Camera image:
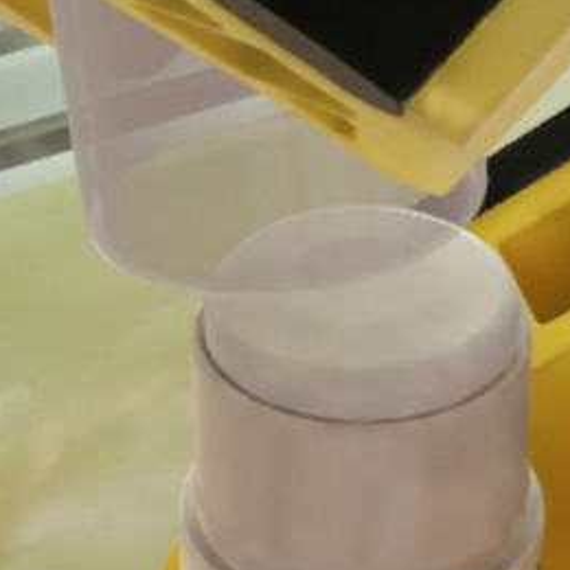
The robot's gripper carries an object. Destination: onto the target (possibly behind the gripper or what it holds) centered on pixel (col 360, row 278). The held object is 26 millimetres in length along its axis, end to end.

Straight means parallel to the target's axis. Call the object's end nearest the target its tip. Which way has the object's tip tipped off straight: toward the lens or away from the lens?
Toward the lens, by 6°.
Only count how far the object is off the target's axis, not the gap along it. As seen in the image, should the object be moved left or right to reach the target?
Right
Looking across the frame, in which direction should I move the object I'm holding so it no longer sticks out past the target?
To the right.
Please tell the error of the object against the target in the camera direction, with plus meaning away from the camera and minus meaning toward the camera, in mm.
-3.5 mm
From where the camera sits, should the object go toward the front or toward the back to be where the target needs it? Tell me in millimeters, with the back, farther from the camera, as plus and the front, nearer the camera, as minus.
+3.5 mm
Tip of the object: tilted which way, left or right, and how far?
5° to the right
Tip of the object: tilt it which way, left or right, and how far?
5° to the left
